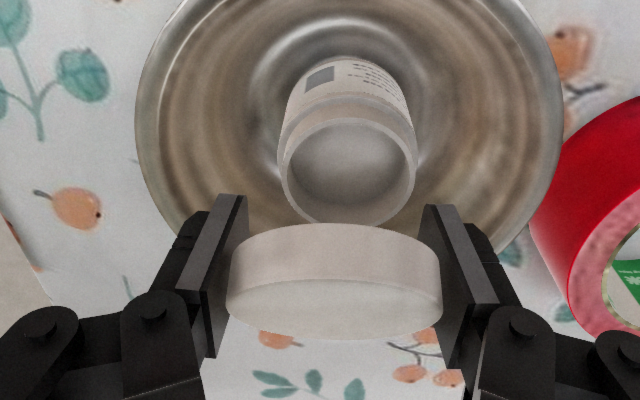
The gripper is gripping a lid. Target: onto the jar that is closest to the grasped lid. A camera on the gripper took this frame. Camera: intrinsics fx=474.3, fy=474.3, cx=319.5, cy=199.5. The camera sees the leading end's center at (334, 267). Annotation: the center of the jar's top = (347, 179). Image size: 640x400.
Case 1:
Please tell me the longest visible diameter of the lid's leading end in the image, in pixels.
207
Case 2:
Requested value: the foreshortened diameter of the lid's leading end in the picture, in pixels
76
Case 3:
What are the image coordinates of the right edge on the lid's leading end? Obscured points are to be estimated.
(437, 269)
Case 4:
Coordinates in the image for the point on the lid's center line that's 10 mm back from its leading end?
(333, 307)
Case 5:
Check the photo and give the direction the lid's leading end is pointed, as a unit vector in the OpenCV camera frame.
[0.04, -0.87, 0.49]
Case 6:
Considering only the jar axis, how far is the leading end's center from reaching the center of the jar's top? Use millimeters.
41 mm
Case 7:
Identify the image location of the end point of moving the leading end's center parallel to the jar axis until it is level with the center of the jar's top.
(335, 180)
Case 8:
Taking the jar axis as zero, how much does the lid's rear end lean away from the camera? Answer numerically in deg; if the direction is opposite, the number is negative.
26
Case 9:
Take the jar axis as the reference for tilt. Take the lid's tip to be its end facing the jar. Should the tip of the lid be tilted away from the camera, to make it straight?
Yes
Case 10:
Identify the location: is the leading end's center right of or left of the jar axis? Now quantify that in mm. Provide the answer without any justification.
4 mm left
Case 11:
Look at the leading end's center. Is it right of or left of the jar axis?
Left
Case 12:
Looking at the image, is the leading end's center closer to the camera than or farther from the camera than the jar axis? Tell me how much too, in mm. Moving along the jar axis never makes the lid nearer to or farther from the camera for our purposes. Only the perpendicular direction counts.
1 mm farther
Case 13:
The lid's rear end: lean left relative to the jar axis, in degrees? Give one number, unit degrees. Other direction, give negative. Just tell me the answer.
1
